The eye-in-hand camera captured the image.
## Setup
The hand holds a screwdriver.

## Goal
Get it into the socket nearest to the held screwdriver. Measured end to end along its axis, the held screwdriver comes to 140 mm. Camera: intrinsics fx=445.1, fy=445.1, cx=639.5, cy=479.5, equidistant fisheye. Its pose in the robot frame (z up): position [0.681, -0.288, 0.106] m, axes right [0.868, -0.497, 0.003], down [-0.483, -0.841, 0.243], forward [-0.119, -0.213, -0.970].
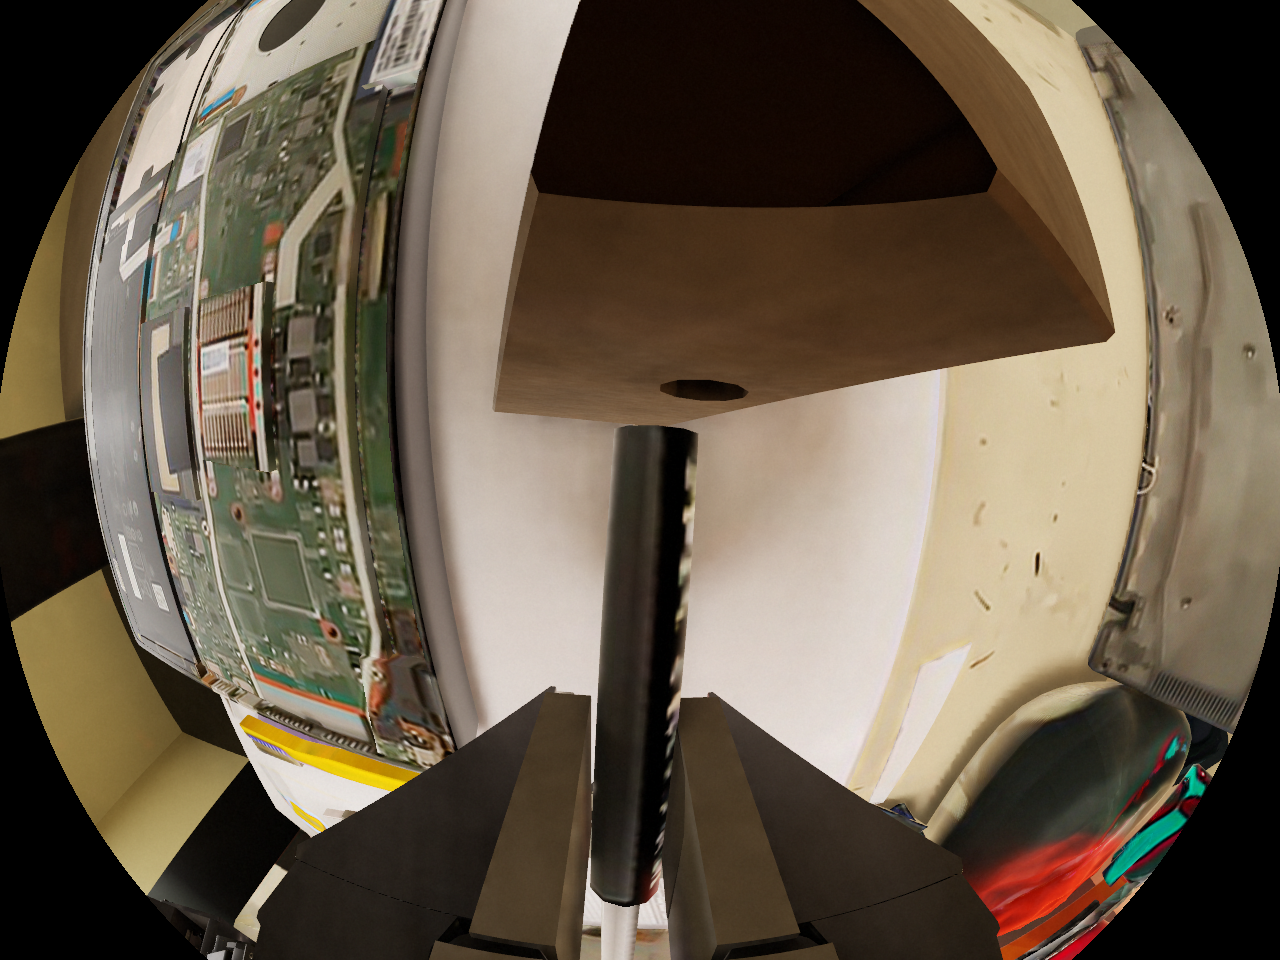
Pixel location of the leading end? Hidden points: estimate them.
[657, 430]
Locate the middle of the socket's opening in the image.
[704, 391]
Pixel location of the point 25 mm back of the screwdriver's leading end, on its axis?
[644, 645]
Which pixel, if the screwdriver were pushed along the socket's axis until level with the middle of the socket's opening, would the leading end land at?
[660, 388]
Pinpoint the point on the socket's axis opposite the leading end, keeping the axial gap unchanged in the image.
[702, 433]
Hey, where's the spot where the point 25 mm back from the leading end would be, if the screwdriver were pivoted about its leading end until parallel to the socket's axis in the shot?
[643, 646]
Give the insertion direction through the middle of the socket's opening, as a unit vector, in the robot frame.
[0.54, 0.81, -0.24]
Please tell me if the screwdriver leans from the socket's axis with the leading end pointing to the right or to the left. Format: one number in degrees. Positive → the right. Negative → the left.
0
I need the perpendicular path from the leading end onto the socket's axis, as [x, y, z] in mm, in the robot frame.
[4.2, -2.8, 0.1]
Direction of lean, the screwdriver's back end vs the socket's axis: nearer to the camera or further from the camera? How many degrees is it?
Further, 1°
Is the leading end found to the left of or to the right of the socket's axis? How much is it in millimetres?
Left, 5.0 mm
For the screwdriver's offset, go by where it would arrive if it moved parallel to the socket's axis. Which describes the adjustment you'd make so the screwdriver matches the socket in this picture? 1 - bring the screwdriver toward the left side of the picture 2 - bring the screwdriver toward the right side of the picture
2
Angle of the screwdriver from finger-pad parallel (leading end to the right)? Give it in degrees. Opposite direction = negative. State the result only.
+1
